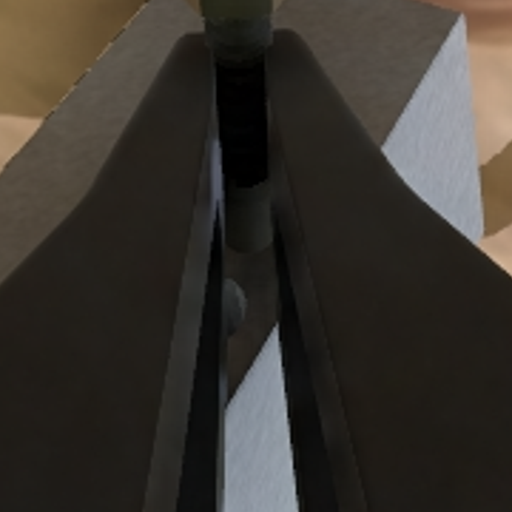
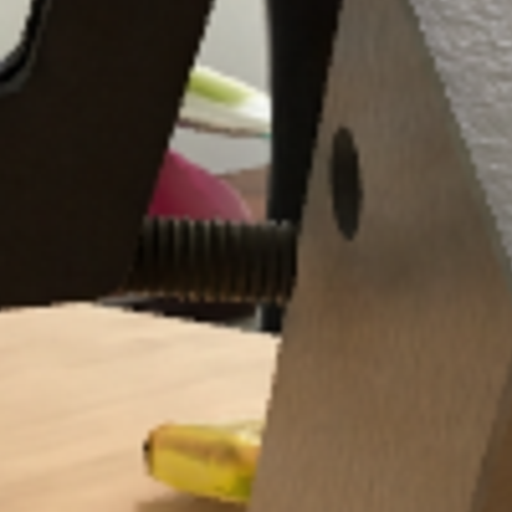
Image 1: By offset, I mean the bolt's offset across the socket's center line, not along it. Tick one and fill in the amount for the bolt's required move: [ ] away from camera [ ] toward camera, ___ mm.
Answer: Toward camera, 5.5 mm
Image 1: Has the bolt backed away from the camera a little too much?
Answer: Yes
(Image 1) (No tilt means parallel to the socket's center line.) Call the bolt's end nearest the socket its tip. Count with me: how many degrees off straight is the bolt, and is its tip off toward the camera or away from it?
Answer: 7 degrees, away from the camera.
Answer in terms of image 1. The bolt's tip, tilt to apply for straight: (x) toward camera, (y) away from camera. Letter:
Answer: x
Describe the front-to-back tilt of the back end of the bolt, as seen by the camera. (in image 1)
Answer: Leaning toward the camera
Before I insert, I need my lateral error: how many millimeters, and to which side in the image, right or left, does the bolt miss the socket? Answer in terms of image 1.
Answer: 6.1 mm, right
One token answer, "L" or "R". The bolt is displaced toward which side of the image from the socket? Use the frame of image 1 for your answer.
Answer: R
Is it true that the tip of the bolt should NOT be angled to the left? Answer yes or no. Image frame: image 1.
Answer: yes
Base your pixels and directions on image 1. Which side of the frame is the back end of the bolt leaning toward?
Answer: Right
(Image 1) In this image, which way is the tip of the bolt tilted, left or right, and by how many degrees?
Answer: Left, 6 degrees
